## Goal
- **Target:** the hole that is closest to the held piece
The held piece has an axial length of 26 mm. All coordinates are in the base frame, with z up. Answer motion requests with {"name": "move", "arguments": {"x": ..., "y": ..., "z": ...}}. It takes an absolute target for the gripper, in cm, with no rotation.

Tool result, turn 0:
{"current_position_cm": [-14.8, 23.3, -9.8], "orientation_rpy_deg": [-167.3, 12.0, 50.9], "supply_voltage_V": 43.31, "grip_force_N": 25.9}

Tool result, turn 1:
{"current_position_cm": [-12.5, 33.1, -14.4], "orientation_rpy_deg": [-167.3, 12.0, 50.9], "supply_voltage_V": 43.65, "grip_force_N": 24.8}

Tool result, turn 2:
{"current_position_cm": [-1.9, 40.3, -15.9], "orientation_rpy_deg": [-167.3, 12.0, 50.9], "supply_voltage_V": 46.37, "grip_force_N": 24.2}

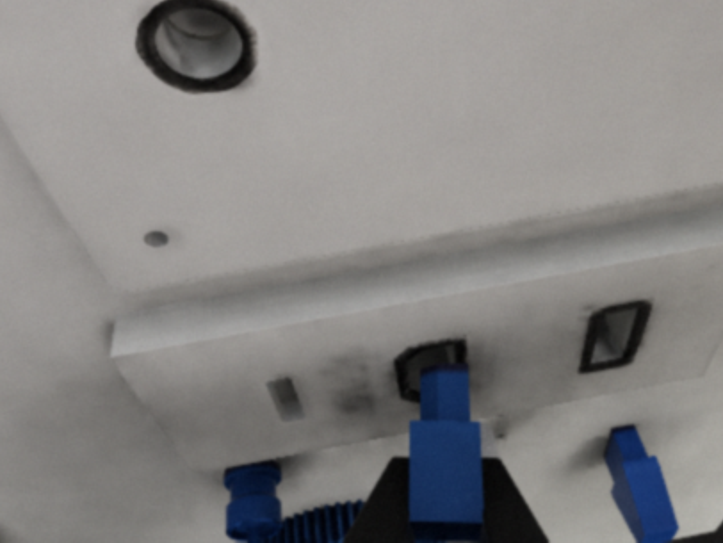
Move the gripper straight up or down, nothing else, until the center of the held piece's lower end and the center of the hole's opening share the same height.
{"name": "move", "arguments": {"x": -1.9, "y": 40.3, "z": -16.2}}

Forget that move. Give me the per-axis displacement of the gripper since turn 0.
[12.9, 17.0, -6.1]
